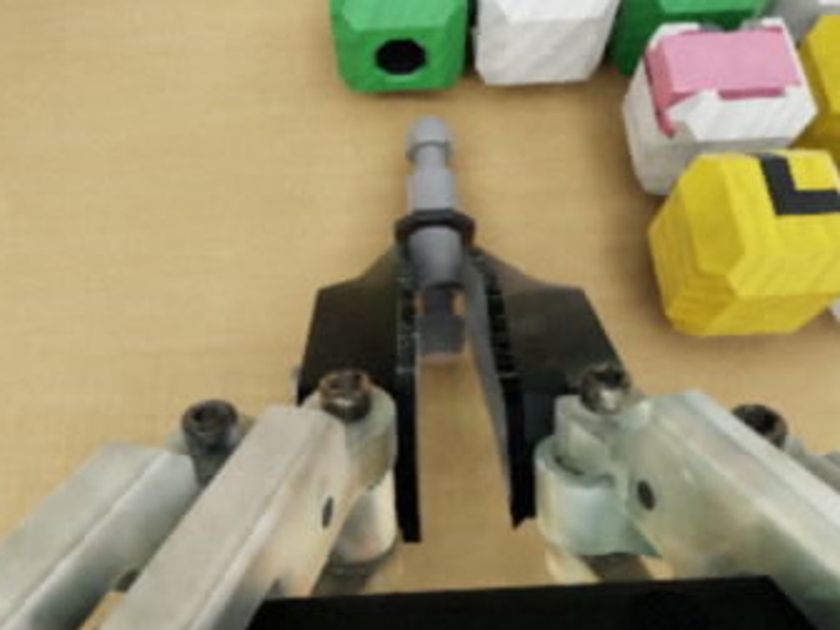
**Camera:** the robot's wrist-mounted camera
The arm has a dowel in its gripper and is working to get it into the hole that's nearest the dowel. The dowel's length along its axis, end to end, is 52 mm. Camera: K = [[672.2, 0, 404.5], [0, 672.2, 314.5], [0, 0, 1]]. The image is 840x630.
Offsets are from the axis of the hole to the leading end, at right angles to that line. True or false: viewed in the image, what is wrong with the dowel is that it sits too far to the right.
True
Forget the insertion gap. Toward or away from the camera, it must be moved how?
Toward the camera
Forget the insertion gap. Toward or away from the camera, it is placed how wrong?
Too far away from the camera
